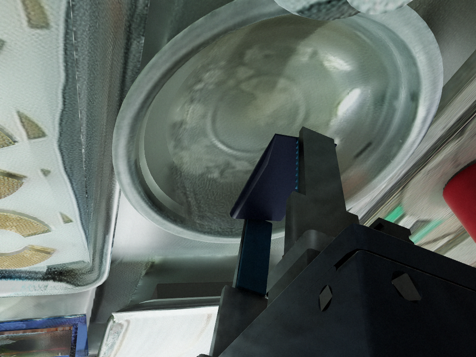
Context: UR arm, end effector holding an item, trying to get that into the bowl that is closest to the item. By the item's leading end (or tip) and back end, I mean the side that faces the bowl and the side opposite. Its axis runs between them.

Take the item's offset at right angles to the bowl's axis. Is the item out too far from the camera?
No
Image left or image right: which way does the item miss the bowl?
Image left
